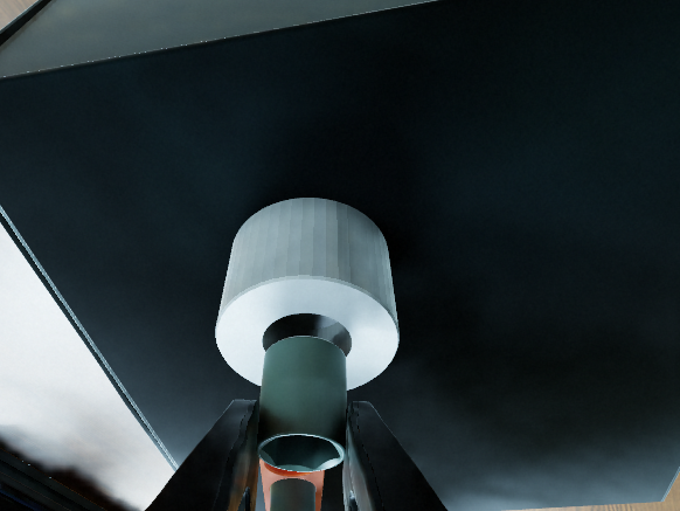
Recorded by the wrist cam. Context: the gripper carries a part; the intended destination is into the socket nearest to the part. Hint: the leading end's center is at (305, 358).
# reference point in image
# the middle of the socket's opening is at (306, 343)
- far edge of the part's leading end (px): (304, 379)
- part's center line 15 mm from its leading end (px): (301, 431)
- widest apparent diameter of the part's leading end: 82 px
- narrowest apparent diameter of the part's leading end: 45 px
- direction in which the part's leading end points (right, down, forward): [0.04, -0.71, 0.71]
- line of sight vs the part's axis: 58°
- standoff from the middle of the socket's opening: 4 mm
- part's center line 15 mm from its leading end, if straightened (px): (302, 427)
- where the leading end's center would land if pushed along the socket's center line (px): (305, 341)
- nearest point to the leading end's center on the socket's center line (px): (306, 360)

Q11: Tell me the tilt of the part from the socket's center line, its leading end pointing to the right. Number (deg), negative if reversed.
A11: 0

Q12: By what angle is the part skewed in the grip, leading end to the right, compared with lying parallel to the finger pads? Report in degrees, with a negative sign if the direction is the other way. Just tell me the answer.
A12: 2

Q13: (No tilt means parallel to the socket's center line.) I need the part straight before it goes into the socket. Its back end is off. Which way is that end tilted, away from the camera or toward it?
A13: Away from the camera.

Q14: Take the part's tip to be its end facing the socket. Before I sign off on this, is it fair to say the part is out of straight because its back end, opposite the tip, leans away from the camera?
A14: Yes
